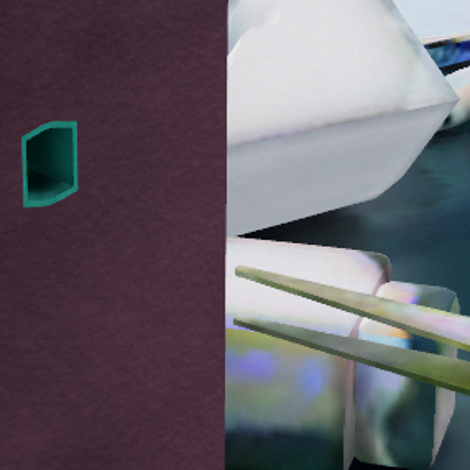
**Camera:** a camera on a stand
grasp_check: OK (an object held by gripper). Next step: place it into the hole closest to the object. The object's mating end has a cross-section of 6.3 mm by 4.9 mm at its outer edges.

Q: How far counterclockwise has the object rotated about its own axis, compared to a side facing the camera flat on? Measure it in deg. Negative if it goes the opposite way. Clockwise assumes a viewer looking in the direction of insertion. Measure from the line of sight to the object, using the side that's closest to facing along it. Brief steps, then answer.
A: Across its leading end, its midline runs from (234, 322) to (236, 265)
Square to the camera, that would run from (227, 324) to (243, 263)
So it's rolled about 27° counterclockwise
So: 27
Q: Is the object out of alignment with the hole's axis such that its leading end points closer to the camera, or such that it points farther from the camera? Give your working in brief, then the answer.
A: If it were straight, the object would be seen about 50° from end-on
It's seen about 65° from end-on
Its tail end leans 65 - 50 = 15° farther from the camera, so its leading end points closer to the camera
So: Closer
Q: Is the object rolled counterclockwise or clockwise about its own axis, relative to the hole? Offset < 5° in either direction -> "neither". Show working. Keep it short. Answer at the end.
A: Across its leading end, its midline runs from (234, 322) to (236, 265)
Matched to the hole, that would run from (234, 322) to (236, 265)
So it's rolled about 0°
So: neither
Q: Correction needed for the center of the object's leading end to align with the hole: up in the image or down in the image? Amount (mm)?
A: Up, 5.7 mm
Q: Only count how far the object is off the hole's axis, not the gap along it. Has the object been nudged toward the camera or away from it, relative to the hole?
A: Away from it
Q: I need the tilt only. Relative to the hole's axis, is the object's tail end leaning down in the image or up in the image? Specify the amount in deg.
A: Up, 6°
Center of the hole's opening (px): (50, 163)
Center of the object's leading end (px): (235, 294)
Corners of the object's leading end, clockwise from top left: (233, 268), (240, 262), (238, 320), (230, 325)
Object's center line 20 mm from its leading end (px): (417, 342)
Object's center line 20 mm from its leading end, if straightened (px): (387, 354)
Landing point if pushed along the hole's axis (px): (68, 228)
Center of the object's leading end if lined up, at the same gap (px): (219, 226)
